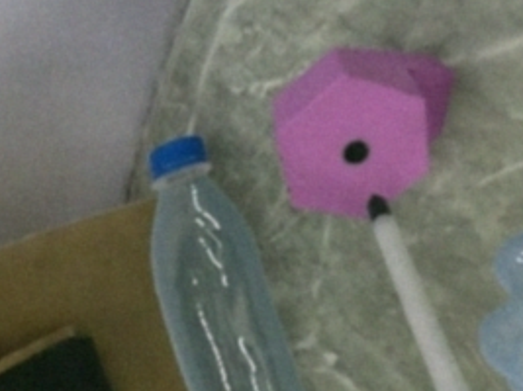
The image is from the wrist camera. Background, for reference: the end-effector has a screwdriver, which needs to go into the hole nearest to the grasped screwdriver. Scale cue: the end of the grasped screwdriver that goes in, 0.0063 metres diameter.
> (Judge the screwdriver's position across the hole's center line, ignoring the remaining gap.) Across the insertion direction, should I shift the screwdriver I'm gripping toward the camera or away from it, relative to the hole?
I should shift it toward the camera.
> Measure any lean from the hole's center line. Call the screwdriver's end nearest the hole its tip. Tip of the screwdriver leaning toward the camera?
Yes
